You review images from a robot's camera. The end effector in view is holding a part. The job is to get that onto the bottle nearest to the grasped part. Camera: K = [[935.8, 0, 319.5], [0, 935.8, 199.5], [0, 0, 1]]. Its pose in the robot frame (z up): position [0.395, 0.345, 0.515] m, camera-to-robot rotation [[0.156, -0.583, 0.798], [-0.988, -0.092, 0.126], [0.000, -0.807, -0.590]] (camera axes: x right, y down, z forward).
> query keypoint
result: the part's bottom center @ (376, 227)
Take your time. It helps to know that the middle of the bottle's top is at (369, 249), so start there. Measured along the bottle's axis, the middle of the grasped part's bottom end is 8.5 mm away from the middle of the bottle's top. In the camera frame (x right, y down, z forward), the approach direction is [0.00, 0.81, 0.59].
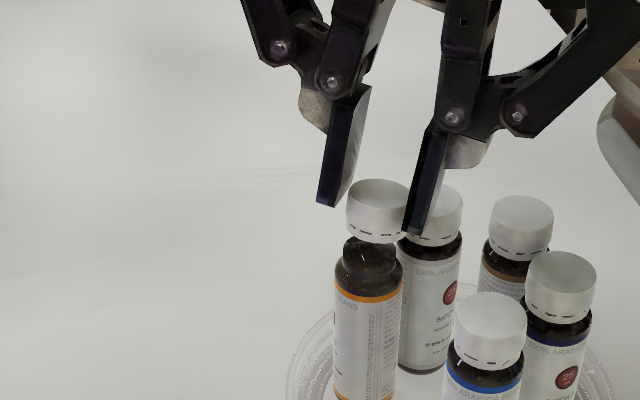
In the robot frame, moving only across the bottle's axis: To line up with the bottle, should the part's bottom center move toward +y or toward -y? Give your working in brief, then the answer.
Move to the right ≈ -1.9 mm, along [0.08, -1.00, 0.00]
Move further from the camera ≈ -1.2 mm, along [1.00, 0.08, 0.00]
y: -1.9 × -1.0 + -1.2 × 0.08 = 1.8 mm
Answer: +y

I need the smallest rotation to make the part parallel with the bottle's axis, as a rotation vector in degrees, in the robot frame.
[-3, -8, 0]

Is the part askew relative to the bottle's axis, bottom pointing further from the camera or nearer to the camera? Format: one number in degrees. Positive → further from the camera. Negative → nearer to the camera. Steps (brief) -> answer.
Bottom at (376, 227)
10 mm back along its center line: (379, 201)
If it were straight, that would be at (377, 203)
The difference has a component of 2.5 px further from the camera
At about 1.79 px/mm, that's 2.5 / 1.79 = 1.4 mm
Its tail end leans asin(1.4 / 10) = 8° that way, so its bottom points nearer to the camera
Answer: -8

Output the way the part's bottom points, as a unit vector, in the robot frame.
[-0.14, 0.06, -0.99]
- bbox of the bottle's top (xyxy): [343, 233, 396, 266]
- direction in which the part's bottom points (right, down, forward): [-0.08, 0.88, 0.48]
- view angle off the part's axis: 60 deg
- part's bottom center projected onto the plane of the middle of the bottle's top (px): (375, 247)
